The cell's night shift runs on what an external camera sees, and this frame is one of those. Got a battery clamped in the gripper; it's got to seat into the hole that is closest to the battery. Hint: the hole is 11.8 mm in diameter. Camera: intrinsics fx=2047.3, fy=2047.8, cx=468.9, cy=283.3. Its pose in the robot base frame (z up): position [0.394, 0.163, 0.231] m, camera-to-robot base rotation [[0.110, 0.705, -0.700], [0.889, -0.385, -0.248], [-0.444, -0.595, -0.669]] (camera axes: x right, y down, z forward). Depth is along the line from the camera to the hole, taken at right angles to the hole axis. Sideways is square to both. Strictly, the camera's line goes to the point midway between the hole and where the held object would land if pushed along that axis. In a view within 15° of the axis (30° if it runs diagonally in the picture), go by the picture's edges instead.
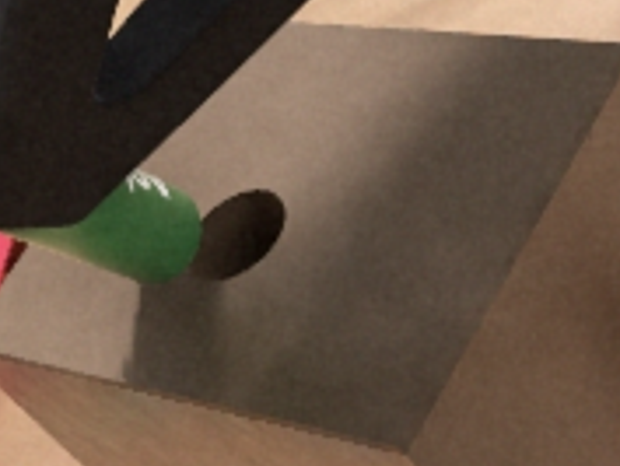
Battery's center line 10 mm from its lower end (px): (105, 213)

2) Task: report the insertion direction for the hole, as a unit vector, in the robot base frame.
[0.00, 0.00, -1.00]

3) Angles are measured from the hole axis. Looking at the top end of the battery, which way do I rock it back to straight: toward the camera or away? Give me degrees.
Away from the camera, 24°

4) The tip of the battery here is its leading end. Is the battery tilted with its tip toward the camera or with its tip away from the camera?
It's tilted 24° with its tip away from the camera.
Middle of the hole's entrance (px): (235, 234)
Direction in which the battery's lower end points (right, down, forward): [0.38, 0.19, 0.90]

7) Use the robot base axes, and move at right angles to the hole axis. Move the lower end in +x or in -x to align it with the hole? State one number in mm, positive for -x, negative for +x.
0.8
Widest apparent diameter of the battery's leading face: 102 px
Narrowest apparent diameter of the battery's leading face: 85 px
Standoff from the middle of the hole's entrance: 4.7 mm
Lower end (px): (159, 235)
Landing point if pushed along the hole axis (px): (184, 263)

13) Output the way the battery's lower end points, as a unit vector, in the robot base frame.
[-0.46, 0.05, -0.89]
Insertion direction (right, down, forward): [0.44, 0.60, 0.67]

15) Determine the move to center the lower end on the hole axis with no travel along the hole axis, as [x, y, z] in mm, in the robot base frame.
[-0.8, 6.0, 0.0]
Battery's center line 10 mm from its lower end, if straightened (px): (103, 172)

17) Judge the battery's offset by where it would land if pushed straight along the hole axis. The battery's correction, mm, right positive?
5.8 mm
